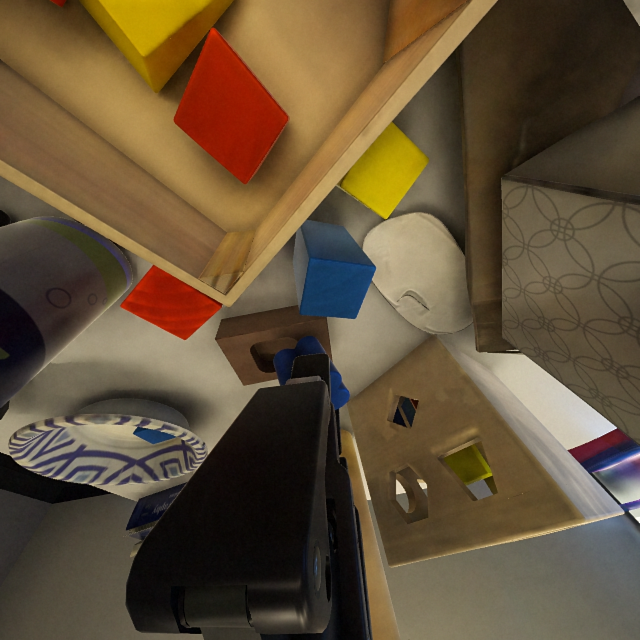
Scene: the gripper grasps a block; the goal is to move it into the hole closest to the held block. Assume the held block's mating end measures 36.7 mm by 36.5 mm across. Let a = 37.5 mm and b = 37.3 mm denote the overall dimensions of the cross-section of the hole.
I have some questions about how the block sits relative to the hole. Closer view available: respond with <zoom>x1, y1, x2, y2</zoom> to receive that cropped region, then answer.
<zoom>210, 290, 360, 440</zoom>
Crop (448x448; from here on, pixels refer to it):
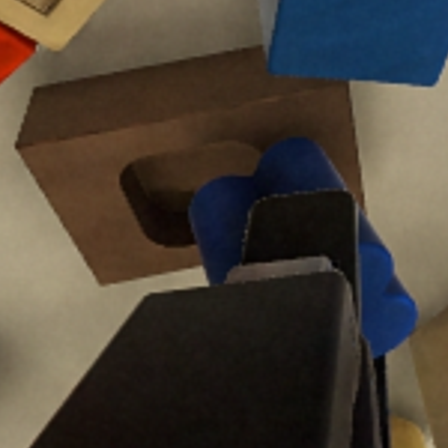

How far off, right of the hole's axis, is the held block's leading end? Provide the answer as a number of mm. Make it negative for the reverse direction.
18

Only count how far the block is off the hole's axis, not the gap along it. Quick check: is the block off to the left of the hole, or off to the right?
It's off to the right.

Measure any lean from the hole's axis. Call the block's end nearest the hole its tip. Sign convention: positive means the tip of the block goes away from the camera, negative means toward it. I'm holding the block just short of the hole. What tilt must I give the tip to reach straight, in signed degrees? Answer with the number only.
-12

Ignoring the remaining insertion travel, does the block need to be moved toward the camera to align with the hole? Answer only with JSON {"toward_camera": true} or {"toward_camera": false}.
{"toward_camera": false}

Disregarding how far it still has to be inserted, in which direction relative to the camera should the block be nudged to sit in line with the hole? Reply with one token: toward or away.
away

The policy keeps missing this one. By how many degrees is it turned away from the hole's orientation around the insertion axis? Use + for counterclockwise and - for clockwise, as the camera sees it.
12°

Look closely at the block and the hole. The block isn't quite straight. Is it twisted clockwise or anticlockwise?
anticlockwise
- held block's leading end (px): (272, 211)
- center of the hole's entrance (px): (202, 197)
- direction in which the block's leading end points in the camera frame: [-0.37, -0.43, 0.82]
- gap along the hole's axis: 11 mm
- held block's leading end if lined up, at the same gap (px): (201, 230)
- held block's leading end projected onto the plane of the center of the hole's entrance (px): (269, 178)
